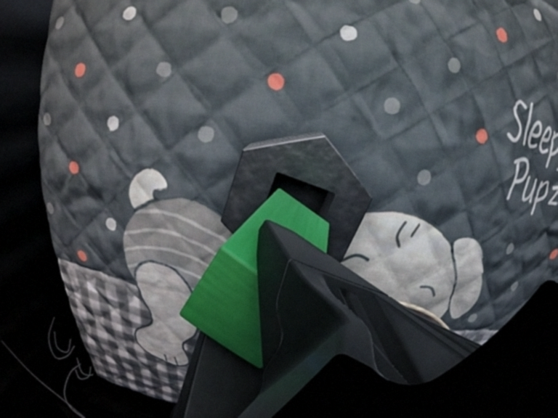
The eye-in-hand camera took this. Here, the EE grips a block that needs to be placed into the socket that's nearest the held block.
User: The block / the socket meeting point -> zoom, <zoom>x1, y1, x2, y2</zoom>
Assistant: <zoom>110, 128, 400, 418</zoom>
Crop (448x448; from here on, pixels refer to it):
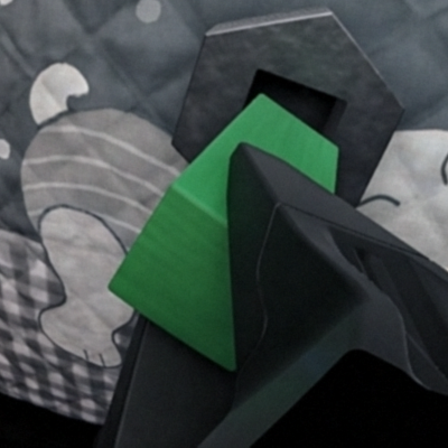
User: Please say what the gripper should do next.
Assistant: Swing the block's rear end 8.1° right and 3.9° away from the camera, pivoting on its leading end. Twist it 13.6° counterclockwise, as seen from its rear end. Move the block 3.4 mm right and 6.2 mm toward the camera. Then slide it straight in.
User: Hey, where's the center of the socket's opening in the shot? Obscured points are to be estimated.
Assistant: (286, 127)
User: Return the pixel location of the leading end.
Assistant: (274, 155)
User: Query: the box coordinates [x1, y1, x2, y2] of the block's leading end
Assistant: [212, 91, 339, 214]
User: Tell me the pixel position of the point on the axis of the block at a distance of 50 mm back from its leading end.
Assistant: (231, 239)
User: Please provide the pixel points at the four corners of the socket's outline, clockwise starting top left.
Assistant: (257, 67), (348, 101), (312, 181), (226, 151)
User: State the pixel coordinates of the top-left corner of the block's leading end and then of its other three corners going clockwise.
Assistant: (261, 91), (339, 148), (286, 214), (212, 162)
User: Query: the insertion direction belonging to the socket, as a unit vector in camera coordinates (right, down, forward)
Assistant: [0.06, -0.34, 0.94]
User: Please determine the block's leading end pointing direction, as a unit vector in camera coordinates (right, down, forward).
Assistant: [0.20, -0.27, 0.94]
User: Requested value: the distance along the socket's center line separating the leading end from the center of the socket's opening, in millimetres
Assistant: 8.2 mm
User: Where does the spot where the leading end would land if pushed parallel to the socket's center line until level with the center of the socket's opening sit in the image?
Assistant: (274, 145)
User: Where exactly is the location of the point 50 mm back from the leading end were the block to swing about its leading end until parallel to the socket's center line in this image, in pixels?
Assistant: (267, 256)
